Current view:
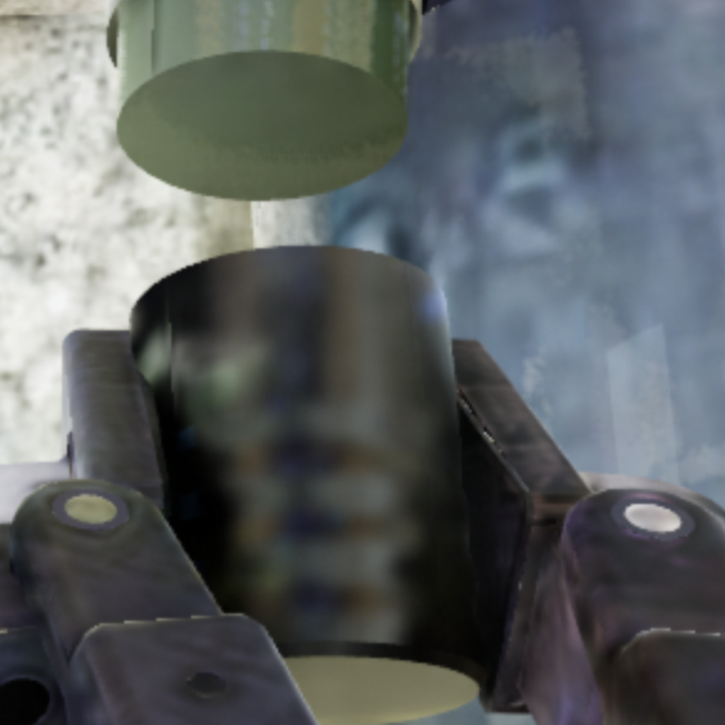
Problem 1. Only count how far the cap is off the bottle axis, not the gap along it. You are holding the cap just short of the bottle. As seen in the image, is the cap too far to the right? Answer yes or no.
Yes

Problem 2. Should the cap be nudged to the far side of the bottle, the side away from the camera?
No

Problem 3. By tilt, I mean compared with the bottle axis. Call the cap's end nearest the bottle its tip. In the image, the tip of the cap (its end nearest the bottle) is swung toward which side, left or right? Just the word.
left
